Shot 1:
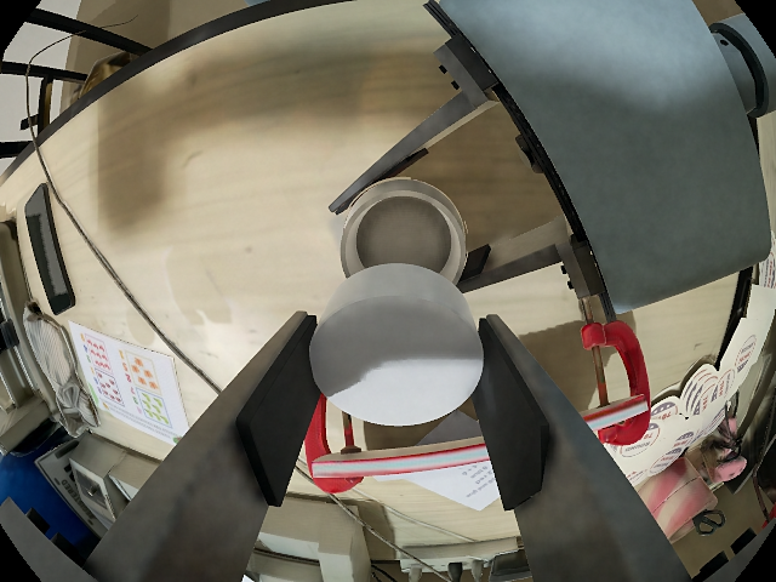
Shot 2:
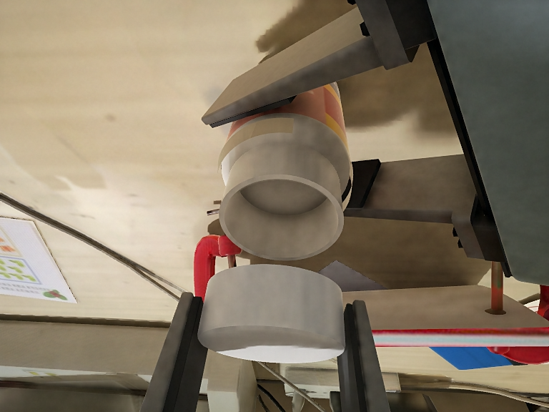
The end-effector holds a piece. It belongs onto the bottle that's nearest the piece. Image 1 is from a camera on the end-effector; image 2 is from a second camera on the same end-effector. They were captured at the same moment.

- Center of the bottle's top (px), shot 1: x=402, y=254
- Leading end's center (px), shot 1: x=397, y=334
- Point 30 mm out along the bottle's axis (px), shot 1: x=402, y=276
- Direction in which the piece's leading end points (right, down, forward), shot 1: [0.05, -0.46, 0.88]
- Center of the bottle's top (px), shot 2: x=280, y=223
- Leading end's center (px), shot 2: x=274, y=294
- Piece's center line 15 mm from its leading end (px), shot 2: x=271, y=334
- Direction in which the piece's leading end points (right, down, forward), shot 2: [0.07, -0.80, 0.60]
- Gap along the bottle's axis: 0.0151 m
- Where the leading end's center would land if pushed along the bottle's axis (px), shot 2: x=276, y=262
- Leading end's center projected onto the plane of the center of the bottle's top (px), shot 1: x=398, y=317
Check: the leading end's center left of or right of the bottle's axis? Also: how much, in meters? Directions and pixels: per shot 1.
Left, 0.0005 m
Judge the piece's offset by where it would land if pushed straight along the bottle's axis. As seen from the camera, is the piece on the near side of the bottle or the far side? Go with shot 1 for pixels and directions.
far
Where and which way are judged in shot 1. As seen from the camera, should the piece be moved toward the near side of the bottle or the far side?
near
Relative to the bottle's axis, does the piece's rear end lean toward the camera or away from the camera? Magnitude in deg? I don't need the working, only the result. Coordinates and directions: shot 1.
Away, 9°
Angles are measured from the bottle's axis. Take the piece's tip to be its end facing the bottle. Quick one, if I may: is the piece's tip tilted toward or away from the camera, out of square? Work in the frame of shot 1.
Toward
